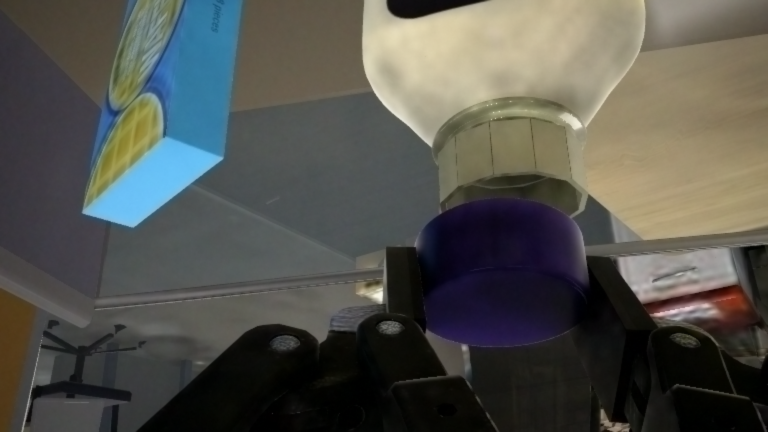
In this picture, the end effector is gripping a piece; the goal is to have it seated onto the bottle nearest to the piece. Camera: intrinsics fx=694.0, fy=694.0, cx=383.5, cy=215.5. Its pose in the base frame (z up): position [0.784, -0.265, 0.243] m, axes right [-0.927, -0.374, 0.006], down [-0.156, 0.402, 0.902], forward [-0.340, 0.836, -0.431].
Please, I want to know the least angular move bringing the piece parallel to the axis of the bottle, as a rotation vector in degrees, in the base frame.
[-7, -5, 0]
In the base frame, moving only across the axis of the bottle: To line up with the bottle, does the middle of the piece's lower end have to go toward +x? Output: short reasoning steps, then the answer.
Move to the right ≈ 5.0 mm, along [-0.84, -0.54, 0.00]
Move away from the viewer ≈ 0.4 mm, along [-0.54, 0.84, 0.00]
x: 5.0 × -0.84 + 0.4 × -0.54 = -4.4 mm
Answer: No
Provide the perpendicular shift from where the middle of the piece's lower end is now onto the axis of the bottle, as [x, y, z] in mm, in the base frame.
[-4.4, -2.4, 0.0]
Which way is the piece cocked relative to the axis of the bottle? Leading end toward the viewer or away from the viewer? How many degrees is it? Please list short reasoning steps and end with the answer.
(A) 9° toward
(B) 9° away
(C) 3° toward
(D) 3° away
Leading end at (495, 246)
10 mm back along its center line: (498, 282)
If it were straight, that would be at (499, 285)
The difference has a component of 2.1 px toward the viewer
At about 1.44 px/mm, that's 2.1 / 1.44 = 1.5 mm
Its back end leans asin(1.5 / 10) = 9° that way, so its leading end points away from the viewer
Answer: B
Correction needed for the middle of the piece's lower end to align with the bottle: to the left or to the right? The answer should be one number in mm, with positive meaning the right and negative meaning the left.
+5.0
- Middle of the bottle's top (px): (513, 207)
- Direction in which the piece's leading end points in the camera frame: [0.02, -0.83, 0.56]
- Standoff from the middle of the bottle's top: 10.3 mm
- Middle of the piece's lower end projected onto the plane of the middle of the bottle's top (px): (492, 208)
